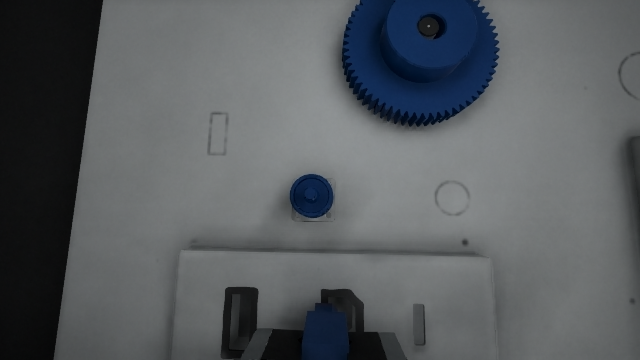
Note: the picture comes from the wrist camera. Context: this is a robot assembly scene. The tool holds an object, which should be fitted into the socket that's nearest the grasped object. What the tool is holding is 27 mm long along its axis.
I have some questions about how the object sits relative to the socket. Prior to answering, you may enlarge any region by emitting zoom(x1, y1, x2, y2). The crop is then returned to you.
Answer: zoom(270, 260, 370, 360)
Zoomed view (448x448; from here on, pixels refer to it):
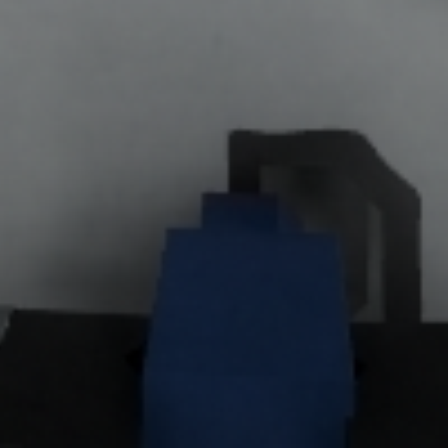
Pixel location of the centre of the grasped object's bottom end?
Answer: [251, 299]
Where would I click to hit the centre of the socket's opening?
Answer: [321, 288]
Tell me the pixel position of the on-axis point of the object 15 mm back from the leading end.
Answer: [247, 425]
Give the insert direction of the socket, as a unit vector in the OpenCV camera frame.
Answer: [0.02, 0.13, 0.99]
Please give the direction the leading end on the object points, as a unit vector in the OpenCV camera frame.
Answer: [0.04, 0.00, 1.00]
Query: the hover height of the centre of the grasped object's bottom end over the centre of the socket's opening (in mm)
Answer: 1.1 mm
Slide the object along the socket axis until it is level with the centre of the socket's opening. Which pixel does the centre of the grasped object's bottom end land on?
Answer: [251, 293]
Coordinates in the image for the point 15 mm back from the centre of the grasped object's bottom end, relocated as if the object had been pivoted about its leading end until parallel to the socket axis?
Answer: [251, 396]
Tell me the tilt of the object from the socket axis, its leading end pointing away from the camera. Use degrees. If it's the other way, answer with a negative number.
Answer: -7
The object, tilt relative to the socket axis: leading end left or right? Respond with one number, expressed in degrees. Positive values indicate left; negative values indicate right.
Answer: -1
